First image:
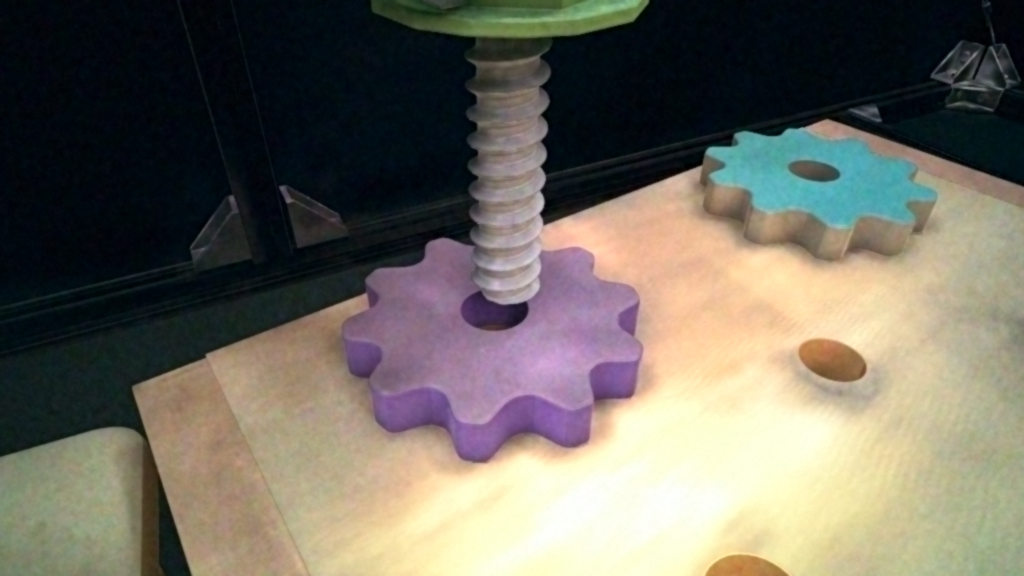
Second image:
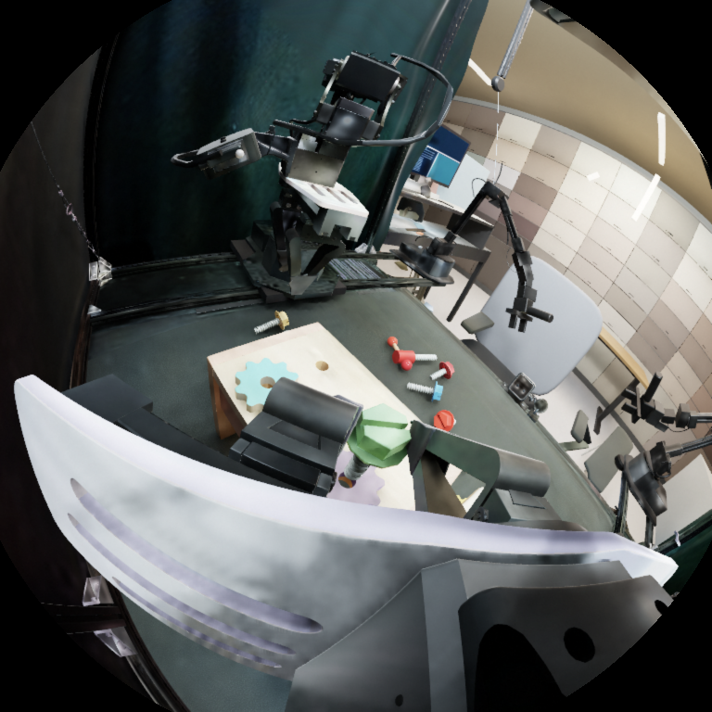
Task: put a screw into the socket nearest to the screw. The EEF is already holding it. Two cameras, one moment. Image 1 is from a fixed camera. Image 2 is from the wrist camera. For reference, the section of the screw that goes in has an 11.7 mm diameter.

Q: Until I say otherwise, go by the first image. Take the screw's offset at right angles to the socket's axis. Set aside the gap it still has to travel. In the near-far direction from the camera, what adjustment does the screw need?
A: Move it farther from the camera.
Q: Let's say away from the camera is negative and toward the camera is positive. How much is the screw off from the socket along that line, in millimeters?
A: +1.4 mm
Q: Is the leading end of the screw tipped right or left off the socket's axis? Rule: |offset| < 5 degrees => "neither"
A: neither
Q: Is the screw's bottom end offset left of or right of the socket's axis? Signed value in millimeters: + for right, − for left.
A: 2.5
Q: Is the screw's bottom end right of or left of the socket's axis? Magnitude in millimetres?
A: Right, 2.5 mm
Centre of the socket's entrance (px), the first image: (494, 308)
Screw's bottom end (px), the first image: (508, 286)
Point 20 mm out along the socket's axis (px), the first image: (492, 209)
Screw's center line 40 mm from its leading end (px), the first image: (511, 45)
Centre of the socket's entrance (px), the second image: (347, 479)
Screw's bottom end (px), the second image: (351, 473)
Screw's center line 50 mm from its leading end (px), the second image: (379, 433)
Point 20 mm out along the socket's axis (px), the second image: (356, 467)
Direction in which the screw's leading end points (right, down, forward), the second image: [-0.30, 0.72, 0.62]
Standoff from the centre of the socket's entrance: 5.8 mm
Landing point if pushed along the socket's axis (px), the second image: (348, 476)
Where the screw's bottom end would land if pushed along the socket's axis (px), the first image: (508, 312)
